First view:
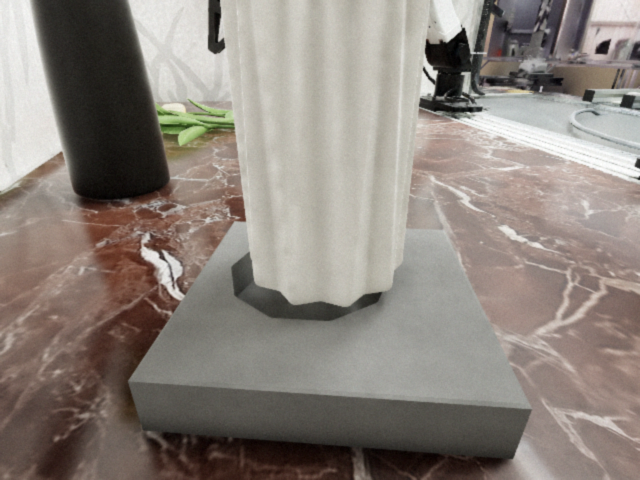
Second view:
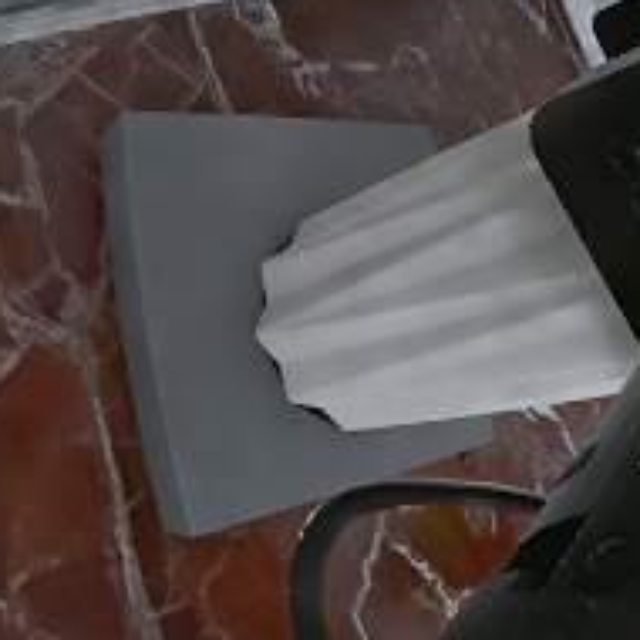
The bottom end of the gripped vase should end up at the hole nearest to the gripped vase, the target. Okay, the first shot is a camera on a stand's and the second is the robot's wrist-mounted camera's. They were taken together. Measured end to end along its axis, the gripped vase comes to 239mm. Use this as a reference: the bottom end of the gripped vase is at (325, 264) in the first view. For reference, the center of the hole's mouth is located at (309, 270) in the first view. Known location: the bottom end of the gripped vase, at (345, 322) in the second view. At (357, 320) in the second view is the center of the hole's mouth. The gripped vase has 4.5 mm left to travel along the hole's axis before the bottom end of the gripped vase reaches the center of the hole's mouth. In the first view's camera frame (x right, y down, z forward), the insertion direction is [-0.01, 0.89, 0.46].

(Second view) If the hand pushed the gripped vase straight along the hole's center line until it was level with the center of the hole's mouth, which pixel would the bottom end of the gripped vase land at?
(339, 324)
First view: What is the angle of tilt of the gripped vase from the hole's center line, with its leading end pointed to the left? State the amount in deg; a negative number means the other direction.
-1
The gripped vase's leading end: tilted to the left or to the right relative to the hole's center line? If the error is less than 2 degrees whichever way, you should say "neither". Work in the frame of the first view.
neither
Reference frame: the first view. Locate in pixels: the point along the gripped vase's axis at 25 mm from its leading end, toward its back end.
(325, 223)
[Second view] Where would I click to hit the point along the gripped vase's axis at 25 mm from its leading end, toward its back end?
(384, 310)
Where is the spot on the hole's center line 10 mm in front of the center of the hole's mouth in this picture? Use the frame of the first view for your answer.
(309, 255)
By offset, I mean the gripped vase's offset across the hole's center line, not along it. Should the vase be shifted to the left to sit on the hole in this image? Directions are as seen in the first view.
Yes
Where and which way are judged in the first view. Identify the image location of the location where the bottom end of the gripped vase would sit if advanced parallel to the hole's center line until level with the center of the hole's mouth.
(325, 271)
